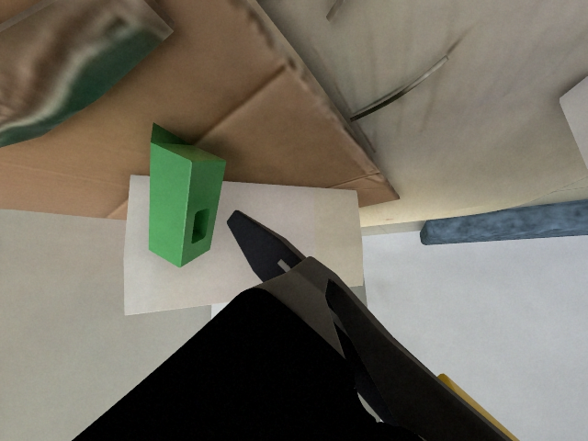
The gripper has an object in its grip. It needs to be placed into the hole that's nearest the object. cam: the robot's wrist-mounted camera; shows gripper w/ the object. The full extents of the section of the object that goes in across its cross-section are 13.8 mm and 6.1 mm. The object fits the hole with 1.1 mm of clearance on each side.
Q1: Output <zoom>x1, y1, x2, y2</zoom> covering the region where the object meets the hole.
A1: <zoom>160, 110, 360, 310</zoom>
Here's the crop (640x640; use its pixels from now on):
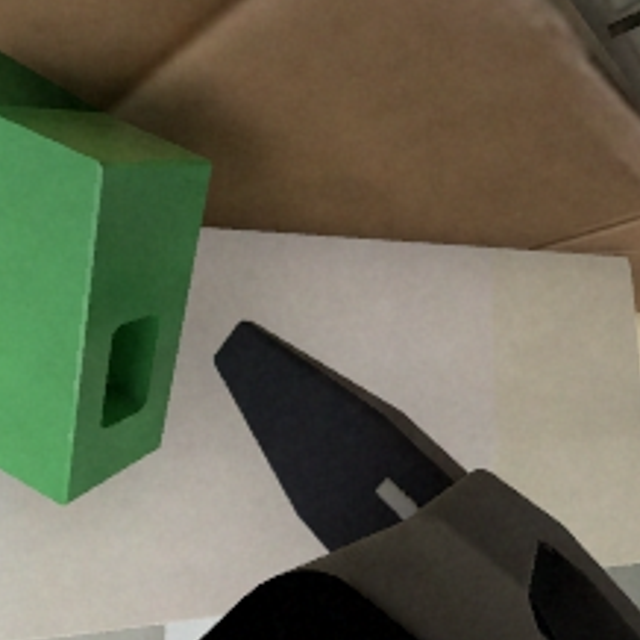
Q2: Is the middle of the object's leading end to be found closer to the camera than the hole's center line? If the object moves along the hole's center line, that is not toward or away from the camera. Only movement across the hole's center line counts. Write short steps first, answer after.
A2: Leading end at x=229, y=338, hole at x=130, y=371
Gap along the axis ≈ 6.6 mm
Pushed straight in, it lands at x=192, y=320
Its miss has a component of 26.4 px farther from the camera
Scale that way ≈ 3.98 px/mm
Offset = 26.4 / 3.98 = 6.6 mm
Answer: no
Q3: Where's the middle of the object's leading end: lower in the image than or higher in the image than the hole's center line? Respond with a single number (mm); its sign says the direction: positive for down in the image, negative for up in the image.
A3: -10.3
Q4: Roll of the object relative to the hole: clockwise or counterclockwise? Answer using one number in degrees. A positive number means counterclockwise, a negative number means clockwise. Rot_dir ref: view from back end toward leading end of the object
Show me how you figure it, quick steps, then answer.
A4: Across its leading end, its midline runs from x=213, y=361 to x=246, y=315
Matched to the hole, that would run from x=219, y=360 to x=240, y=315
So it's rolled about 16° clockwise
Answer: -16
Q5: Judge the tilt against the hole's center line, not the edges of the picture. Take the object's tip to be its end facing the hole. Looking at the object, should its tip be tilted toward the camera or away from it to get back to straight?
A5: toward
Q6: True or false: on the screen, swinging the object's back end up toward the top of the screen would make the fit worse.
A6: False
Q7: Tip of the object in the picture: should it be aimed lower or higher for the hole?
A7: lower
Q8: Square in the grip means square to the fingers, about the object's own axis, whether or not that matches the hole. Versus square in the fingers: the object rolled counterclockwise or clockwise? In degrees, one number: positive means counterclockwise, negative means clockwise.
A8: -3
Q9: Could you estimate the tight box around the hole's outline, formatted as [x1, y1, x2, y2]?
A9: [99, 311, 161, 432]
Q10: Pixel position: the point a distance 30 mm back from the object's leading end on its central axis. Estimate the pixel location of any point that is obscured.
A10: x=370, y=482
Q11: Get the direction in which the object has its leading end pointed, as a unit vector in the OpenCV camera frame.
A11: [-0.72, -0.65, 0.26]
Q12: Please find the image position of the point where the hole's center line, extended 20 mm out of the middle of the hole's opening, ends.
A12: x=255, y=437
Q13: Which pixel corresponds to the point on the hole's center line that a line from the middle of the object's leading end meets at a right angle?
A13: x=170, y=392
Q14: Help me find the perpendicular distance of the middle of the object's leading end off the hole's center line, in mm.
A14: 12.2 mm
